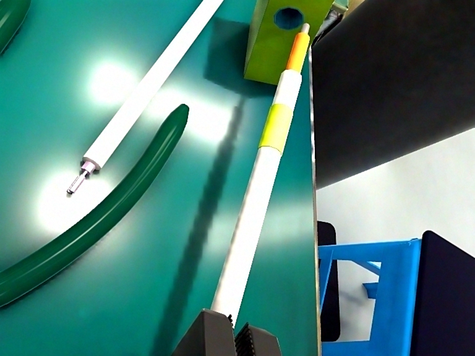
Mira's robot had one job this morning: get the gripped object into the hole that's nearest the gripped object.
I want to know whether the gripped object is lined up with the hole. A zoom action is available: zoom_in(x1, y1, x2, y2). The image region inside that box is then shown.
zoom_in(260, 0, 360, 100)
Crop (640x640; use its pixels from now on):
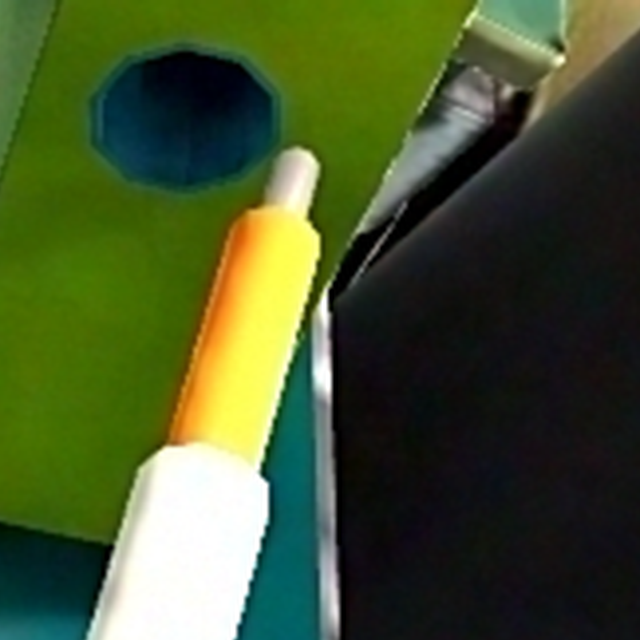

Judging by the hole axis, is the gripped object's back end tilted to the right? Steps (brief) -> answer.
Leading end at x=297, y=162
20 mm back along its center line: x=224, y=417
If it were straight, that would be at x=281, y=436
The difference has a component of 58.0 px to the left
At about 17.74 px/mm, that's 58.0 / 17.74 = 3.3 mm
Its back end leans asin(3.3 / 20) = 9° that way, so its leading end points to the right
Answer: no

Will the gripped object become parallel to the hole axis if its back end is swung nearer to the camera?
no
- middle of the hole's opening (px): x=184, y=120
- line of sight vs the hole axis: 46 deg
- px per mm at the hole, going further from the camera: 12.4
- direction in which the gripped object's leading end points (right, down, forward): [0.28, -0.88, 0.39]
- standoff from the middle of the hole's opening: 2.7 mm
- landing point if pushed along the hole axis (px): x=299, y=127
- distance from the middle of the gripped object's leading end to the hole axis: 6.9 mm
